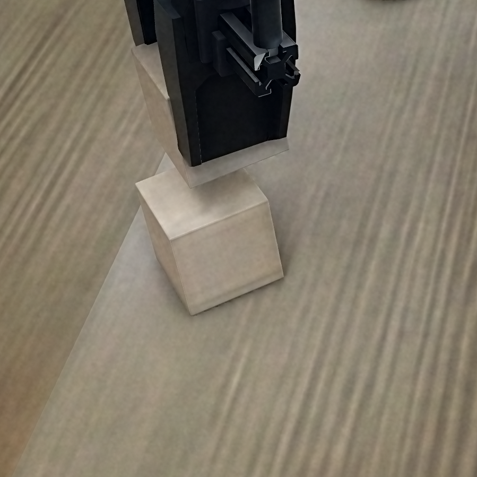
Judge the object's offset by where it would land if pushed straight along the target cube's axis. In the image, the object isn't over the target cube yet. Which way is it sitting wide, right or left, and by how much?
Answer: Right, 8.5 mm
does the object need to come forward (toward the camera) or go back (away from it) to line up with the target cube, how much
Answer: forward, 3.9 mm
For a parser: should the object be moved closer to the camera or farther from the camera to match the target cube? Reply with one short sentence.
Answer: It should be moved closer to the camera.
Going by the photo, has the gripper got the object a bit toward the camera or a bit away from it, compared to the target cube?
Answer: A bit away from the camera, 3.9 mm.
